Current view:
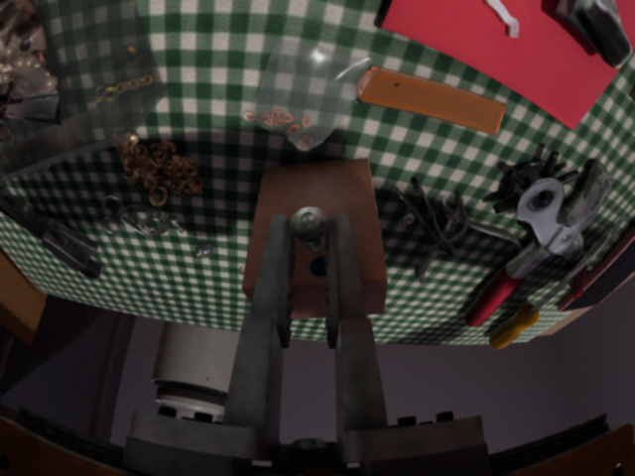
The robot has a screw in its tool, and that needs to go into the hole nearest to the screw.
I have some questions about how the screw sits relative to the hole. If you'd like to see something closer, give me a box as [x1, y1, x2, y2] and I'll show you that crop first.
[280, 180, 410, 310]
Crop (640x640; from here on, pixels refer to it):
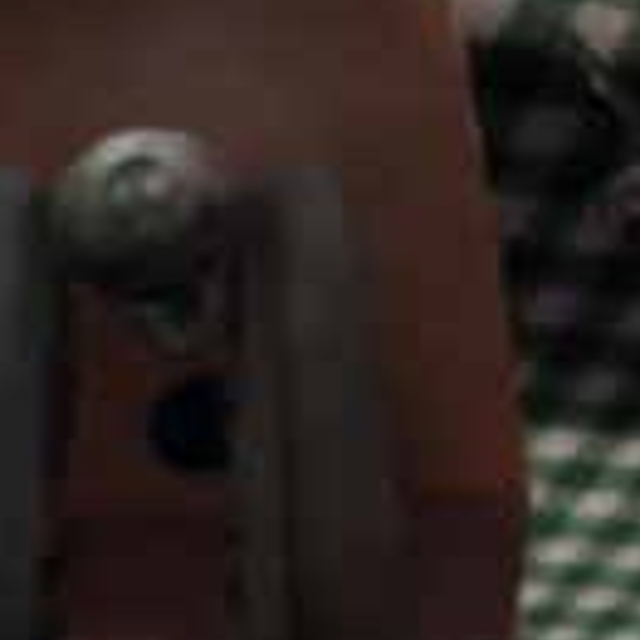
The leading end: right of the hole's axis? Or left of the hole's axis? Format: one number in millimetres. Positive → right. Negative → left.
-0.3
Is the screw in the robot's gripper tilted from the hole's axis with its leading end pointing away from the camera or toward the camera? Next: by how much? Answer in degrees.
away, 9°
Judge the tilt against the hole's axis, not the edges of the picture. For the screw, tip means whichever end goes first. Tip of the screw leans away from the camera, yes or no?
Yes
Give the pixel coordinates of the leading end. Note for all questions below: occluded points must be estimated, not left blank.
(173, 309)
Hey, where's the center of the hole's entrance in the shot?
(203, 424)
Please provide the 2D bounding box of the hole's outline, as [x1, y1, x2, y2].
[152, 381, 254, 469]
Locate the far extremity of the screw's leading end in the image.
(164, 272)
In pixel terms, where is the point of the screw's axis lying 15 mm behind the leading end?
(139, 191)
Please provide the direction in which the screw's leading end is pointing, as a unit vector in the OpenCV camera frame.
[0.13, 0.49, 0.86]
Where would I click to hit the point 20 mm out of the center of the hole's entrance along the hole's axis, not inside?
(166, 260)
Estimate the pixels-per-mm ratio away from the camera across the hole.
10.7
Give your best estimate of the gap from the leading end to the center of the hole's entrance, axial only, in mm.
14.8 mm
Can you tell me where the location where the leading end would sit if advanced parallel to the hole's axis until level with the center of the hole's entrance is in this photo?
(200, 426)
